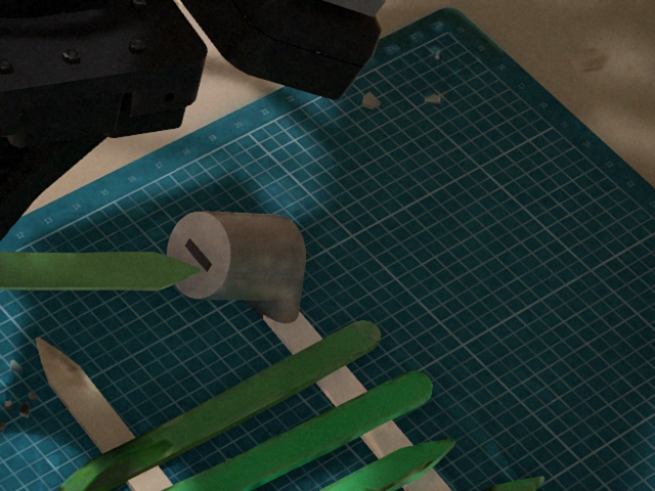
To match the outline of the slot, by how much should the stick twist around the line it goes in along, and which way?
Anticlockwise, 27°.
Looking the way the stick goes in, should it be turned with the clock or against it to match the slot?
Against it
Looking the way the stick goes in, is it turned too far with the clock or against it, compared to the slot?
With it
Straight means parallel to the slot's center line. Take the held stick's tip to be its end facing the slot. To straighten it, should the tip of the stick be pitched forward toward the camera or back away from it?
The tip should be pitched back away from the camera.
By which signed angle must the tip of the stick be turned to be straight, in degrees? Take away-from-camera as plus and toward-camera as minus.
+11°
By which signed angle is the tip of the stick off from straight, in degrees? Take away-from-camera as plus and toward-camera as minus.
-11°
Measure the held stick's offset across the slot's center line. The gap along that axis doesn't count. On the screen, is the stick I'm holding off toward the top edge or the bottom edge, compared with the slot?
bottom
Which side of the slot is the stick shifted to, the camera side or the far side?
The camera side, 1.9 mm.
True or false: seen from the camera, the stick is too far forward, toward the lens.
True
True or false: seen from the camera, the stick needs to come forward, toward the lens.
False
